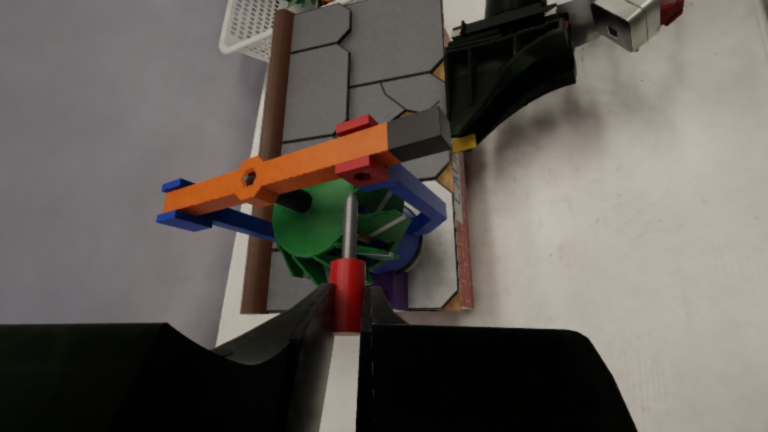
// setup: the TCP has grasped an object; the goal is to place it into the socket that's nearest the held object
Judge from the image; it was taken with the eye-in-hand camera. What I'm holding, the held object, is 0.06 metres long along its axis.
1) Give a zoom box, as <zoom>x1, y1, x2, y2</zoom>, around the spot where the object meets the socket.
<zoom>290, 150, 420, 280</zoom>
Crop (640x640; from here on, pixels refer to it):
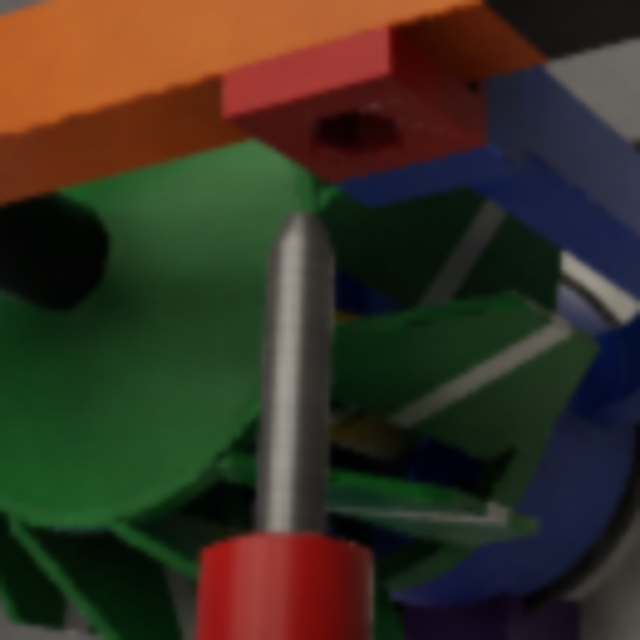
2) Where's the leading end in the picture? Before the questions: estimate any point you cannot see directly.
[302, 217]
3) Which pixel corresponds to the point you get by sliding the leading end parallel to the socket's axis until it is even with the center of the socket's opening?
[303, 128]
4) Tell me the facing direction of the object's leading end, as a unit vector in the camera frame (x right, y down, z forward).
[0.00, -0.91, 0.41]
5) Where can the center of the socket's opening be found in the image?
[356, 132]
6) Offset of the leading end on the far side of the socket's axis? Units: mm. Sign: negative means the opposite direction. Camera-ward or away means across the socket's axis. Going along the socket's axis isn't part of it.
-0.8
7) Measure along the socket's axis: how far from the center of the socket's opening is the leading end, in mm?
8.8 mm
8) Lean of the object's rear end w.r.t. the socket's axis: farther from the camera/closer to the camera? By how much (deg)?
5.9° closer
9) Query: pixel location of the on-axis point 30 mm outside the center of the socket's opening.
[358, 445]
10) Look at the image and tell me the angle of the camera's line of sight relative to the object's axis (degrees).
62.8
